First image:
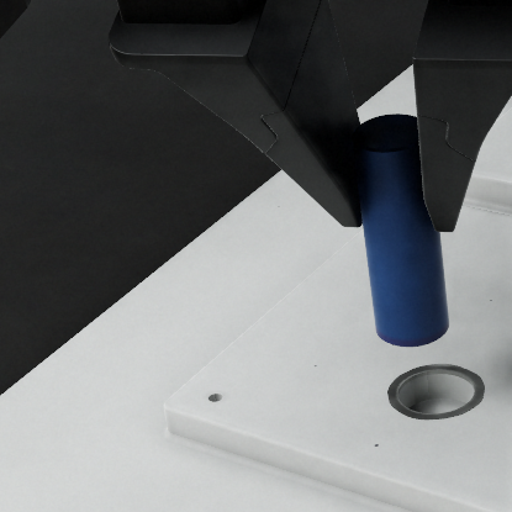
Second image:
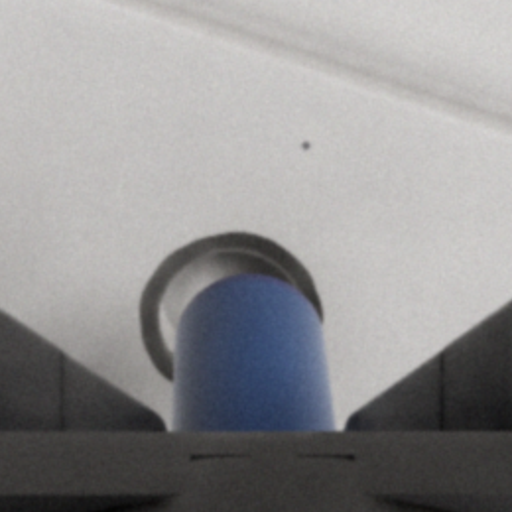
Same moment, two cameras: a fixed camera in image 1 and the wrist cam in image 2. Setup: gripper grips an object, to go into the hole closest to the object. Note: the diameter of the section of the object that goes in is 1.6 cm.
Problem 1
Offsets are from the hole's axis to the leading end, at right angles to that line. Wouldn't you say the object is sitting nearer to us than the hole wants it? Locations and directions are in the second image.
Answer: Yes

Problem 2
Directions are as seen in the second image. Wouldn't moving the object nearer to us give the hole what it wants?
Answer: No

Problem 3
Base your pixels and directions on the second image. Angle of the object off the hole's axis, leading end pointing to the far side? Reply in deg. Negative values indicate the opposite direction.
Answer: 1.3
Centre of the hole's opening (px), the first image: [436, 391]
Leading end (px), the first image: [412, 327]
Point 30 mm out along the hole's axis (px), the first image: [425, 279]
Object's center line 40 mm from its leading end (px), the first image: [396, 170]
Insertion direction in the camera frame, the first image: [0.17, 0.85, 0.50]
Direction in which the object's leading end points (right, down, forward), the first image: [0.18, 0.84, 0.52]
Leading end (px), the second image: [249, 341]
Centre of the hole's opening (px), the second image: [230, 318]
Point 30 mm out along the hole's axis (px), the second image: [231, 439]
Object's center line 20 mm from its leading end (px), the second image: [251, 426]
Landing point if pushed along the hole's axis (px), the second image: [247, 260]
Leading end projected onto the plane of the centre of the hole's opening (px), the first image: [420, 410]

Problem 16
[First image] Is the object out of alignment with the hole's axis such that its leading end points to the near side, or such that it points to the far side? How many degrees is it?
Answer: Far side, 1.2°

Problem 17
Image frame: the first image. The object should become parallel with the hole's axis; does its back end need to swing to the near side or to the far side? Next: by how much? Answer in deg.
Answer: Far side, 1.2°
